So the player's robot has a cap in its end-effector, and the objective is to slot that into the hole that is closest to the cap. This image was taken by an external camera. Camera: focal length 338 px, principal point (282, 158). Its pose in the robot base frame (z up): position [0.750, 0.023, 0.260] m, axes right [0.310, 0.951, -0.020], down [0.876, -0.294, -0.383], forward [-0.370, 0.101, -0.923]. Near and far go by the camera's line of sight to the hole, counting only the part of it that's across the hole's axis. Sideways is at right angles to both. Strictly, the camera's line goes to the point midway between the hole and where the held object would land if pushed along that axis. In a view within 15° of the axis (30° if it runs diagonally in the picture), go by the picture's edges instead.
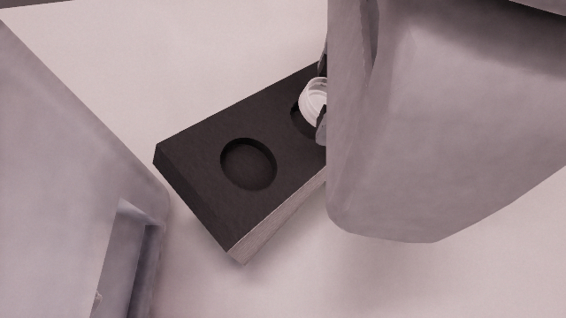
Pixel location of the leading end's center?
(320, 110)

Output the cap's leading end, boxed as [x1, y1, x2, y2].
[298, 89, 342, 131]

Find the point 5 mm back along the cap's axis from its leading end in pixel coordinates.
(324, 105)

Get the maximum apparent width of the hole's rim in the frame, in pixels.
50

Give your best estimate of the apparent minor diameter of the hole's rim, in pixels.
35

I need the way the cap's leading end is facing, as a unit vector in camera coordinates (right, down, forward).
[-0.41, 0.46, 0.79]

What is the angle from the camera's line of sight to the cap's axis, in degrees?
48.4

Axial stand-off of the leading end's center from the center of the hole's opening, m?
0.0127 m

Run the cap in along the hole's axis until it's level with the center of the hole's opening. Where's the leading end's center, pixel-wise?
(311, 121)

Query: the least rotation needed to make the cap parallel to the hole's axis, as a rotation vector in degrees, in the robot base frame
[1, -1, 0]

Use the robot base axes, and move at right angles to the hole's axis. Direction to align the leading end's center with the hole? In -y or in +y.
+y

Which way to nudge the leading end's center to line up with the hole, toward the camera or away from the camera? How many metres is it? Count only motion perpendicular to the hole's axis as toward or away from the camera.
0.0027 m away

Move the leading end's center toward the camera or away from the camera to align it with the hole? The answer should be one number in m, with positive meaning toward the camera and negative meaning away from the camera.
-0.0027

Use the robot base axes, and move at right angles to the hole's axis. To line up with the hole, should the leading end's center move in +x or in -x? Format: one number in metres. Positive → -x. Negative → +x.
0.0015

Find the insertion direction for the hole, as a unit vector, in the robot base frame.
[0.00, -0.44, -0.90]

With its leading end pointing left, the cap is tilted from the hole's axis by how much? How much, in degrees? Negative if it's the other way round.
1.1

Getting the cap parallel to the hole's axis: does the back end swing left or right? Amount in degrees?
1.1° left
